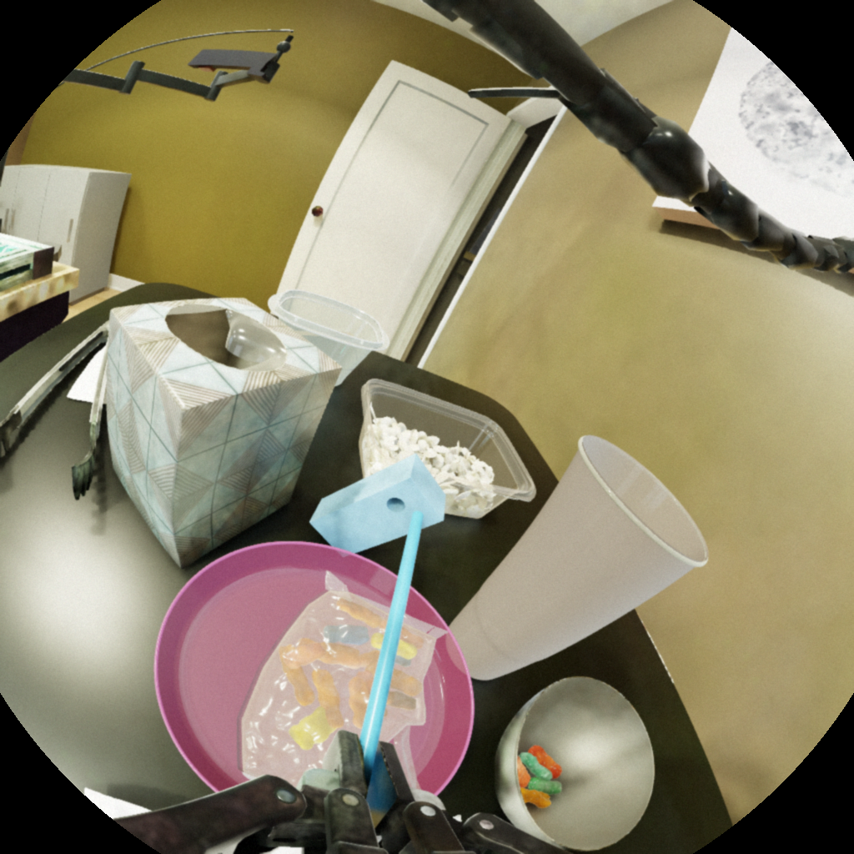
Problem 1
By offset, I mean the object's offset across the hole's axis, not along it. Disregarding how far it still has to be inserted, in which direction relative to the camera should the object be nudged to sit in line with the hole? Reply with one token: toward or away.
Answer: away

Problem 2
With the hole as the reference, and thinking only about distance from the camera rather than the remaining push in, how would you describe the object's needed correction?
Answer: Further from the camera

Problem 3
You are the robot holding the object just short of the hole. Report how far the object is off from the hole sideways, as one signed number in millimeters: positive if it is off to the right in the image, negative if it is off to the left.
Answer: +15.0 mm

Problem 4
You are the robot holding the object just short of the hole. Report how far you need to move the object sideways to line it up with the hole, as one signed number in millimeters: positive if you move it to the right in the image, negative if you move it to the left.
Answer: -15.0 mm

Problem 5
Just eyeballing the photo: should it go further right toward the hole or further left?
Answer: It should go further left.

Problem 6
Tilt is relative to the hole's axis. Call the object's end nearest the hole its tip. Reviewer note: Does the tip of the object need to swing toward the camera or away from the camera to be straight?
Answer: The tip needs to swing 3° away from the camera.

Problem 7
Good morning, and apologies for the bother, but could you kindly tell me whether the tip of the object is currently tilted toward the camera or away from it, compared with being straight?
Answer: Toward

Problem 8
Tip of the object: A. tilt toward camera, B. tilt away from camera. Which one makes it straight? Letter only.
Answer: B
